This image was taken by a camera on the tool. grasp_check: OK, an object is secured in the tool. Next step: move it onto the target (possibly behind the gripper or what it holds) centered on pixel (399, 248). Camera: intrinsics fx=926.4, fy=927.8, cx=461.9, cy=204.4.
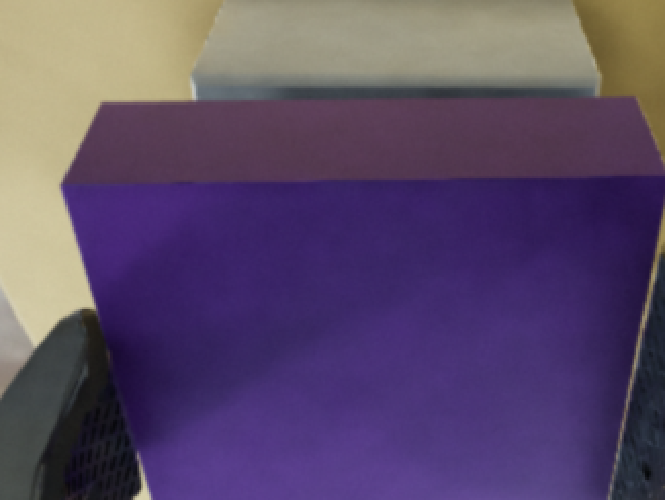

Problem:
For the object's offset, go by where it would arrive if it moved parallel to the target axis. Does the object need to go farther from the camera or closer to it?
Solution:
Farther from the camera, by 1 mm.
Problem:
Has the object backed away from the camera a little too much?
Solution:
No
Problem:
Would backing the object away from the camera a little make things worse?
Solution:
No
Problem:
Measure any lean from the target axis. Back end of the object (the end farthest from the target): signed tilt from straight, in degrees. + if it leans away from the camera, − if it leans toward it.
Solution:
3°
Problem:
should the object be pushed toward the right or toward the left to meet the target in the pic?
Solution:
toward the right
